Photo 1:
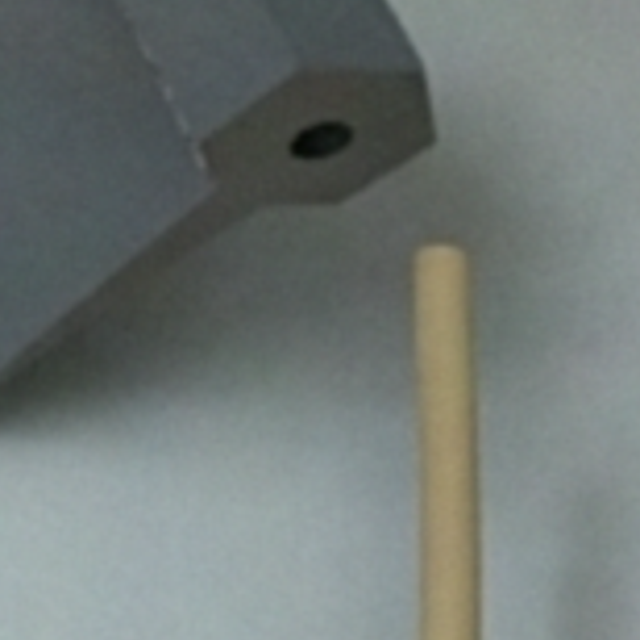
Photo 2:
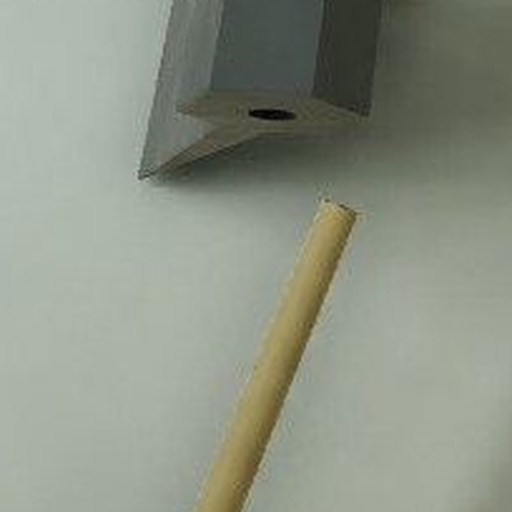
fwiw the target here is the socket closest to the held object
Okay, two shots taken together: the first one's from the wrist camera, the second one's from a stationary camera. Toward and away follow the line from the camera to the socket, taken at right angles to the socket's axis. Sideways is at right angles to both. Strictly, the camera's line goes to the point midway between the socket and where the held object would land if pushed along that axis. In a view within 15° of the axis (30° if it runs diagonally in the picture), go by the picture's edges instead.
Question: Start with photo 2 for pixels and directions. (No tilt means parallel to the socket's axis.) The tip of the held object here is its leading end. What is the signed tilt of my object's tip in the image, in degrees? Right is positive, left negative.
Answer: 16°

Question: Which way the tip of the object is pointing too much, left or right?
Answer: It points too much to the right.

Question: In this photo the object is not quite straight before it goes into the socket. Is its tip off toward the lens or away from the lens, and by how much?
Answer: Toward the lens, 12°

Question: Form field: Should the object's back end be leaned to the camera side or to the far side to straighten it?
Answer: The back end should be leaned 12° to the camera side.

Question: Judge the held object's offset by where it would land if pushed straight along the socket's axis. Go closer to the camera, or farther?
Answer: Closer.

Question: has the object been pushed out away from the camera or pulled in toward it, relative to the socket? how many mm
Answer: pushed out away from the camera, 2.4 mm

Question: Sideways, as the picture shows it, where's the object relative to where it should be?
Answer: Too far right

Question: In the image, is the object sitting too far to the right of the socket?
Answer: Yes

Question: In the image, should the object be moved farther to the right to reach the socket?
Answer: No
